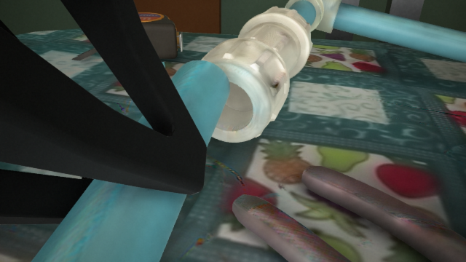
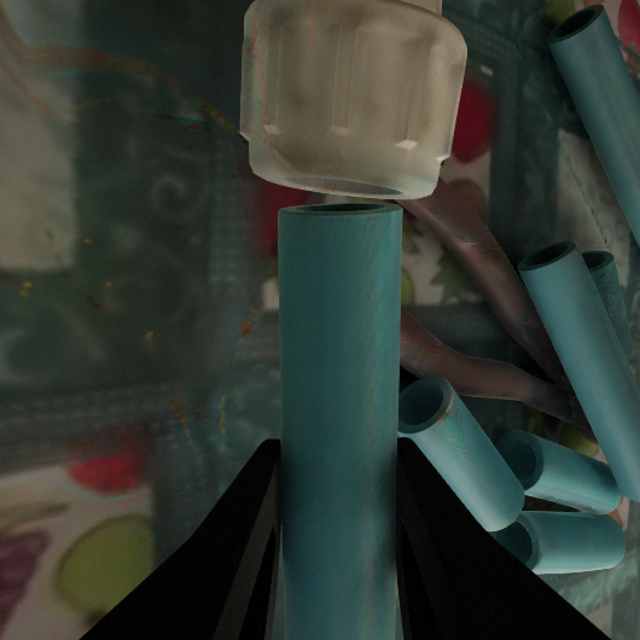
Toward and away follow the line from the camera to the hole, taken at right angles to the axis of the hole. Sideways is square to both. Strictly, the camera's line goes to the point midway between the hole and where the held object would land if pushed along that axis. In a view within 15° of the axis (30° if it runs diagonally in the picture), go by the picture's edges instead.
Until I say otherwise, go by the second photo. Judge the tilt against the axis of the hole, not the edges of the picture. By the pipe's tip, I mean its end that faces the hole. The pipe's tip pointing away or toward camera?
toward
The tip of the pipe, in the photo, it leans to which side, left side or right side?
left
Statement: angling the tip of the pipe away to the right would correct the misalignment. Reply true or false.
true
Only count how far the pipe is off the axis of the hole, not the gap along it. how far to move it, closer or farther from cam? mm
farther, 12.3 mm
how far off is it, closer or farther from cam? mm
closer, 12.3 mm
